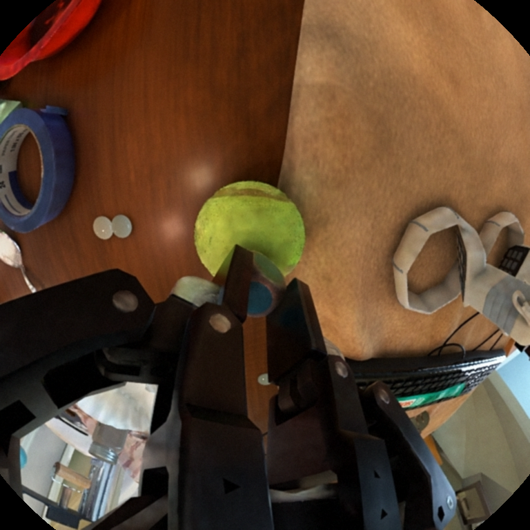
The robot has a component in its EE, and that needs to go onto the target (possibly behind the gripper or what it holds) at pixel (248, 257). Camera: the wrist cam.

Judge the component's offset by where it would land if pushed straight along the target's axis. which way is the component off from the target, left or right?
right
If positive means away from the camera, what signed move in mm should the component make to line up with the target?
-5 mm
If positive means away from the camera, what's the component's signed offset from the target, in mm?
+5 mm
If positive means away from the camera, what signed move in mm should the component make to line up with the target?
-5 mm
